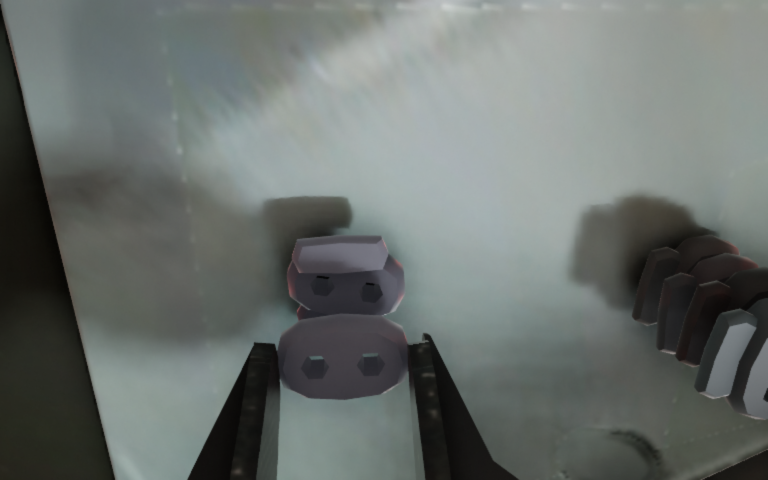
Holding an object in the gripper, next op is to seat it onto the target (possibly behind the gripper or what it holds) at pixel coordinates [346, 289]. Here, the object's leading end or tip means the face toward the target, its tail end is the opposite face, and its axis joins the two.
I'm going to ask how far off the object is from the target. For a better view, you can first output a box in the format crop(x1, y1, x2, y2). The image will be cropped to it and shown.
crop(260, 250, 450, 440)
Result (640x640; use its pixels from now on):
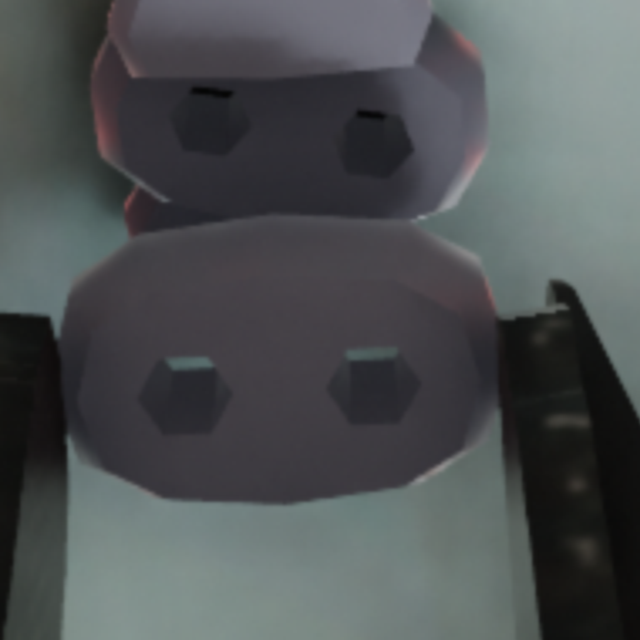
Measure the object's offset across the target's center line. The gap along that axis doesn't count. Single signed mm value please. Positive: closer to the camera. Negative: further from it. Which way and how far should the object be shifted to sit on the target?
5.3
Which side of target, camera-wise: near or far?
Far.
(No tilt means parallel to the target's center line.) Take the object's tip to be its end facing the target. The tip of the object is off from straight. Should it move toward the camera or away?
toward
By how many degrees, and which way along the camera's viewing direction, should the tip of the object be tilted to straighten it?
8.4° toward the camera
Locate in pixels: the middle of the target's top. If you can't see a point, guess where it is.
(292, 134)
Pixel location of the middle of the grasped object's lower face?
(281, 328)
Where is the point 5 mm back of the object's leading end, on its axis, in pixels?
(280, 371)
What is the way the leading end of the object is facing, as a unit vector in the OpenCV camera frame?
[-0.04, -0.26, 0.96]
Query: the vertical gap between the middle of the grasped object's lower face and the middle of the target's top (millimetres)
10.9 mm
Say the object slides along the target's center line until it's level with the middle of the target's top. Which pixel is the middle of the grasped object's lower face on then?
(283, 219)
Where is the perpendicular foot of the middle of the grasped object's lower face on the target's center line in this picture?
(292, 237)
